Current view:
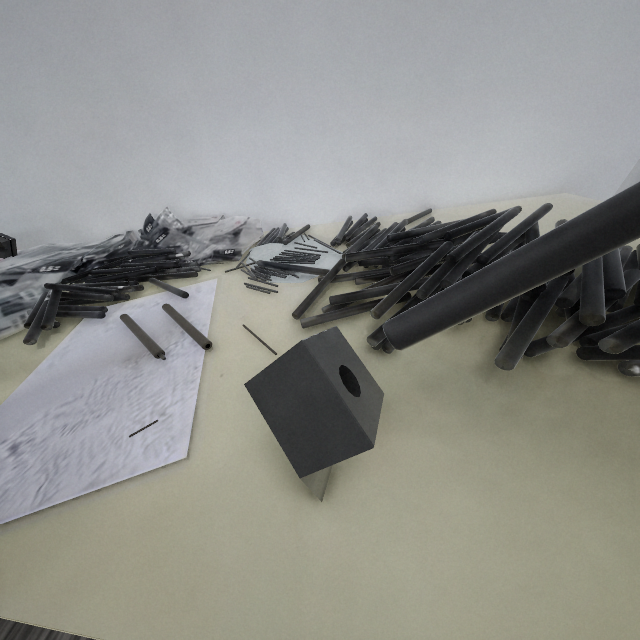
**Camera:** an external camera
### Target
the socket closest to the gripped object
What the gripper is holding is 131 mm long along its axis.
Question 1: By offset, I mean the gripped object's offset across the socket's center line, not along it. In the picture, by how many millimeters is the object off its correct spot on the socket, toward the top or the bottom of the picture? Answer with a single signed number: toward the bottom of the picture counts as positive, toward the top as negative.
-5.5 mm

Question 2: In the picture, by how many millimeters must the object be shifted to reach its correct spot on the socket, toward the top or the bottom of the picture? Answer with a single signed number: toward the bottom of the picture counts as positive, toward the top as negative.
+5.5 mm

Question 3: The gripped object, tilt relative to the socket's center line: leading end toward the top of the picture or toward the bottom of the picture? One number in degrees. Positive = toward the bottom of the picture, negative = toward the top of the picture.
-5

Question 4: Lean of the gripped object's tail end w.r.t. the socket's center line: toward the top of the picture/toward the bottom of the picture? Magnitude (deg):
down, 5°

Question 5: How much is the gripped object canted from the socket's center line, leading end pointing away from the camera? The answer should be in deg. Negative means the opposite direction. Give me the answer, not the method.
0
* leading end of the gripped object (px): (389, 338)
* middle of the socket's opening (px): (350, 380)
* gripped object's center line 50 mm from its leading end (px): (571, 244)
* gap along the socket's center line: 21.8 mm
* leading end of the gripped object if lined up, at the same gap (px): (399, 351)
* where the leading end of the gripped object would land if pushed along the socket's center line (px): (340, 368)
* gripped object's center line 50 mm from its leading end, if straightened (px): (557, 232)
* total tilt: 5°
